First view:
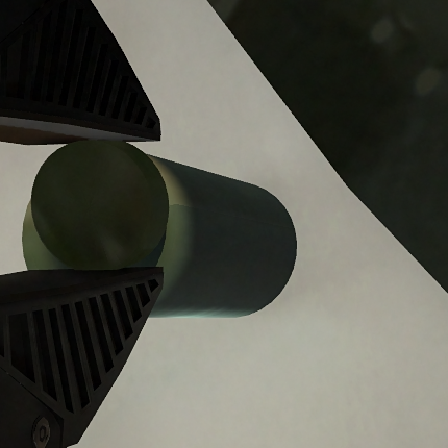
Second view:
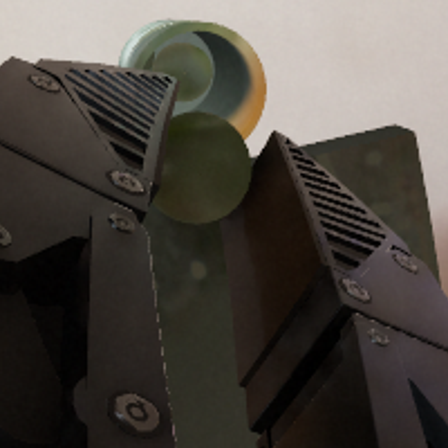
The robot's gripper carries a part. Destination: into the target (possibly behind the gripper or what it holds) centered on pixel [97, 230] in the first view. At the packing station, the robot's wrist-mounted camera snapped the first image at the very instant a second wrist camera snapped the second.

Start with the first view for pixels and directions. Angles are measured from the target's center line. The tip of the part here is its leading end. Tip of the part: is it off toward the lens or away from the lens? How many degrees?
Away from the lens, 2°
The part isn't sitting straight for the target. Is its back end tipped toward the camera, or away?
Toward
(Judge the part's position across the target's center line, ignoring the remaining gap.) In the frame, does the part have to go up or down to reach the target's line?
It has to go down in the frame.
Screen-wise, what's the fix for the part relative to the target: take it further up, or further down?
Take it further down on the screen.
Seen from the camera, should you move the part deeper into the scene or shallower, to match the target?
Deeper
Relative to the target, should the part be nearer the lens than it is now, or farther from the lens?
Farther
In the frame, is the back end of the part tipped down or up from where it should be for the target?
down
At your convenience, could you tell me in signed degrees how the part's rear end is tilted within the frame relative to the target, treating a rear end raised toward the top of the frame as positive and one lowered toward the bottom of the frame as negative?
-13°
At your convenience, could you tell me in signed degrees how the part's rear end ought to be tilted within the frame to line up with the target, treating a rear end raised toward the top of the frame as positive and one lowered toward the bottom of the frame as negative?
+13°
